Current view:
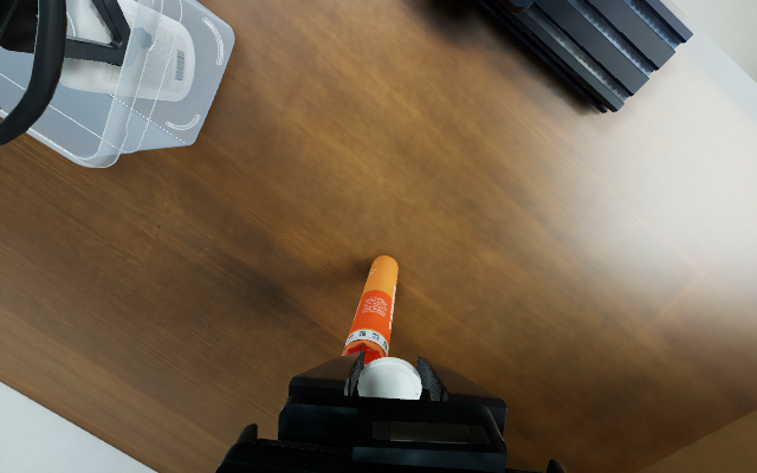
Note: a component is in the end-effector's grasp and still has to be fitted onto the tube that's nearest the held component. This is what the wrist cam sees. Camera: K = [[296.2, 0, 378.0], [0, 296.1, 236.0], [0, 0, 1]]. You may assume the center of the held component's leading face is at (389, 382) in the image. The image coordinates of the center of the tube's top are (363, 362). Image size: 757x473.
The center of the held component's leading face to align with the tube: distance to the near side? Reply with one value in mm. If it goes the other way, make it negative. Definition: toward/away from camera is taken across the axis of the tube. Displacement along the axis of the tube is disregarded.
-3.7
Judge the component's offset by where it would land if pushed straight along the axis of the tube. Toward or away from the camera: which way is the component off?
Toward the camera
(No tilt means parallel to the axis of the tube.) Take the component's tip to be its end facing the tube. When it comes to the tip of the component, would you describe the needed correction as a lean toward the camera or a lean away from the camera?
Toward
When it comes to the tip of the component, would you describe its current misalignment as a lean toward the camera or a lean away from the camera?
Away
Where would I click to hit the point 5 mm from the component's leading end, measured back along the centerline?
(389, 389)
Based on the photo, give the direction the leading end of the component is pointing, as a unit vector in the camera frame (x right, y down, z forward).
[0.04, -0.29, 0.96]
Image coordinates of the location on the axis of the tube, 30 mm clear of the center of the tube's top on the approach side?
(354, 405)
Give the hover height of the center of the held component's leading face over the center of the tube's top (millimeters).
15.1 mm
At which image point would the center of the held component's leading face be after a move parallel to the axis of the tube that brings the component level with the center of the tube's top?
(391, 362)
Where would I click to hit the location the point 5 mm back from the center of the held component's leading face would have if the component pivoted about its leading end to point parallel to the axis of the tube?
(388, 390)
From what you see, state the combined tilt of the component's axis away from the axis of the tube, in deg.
5 deg
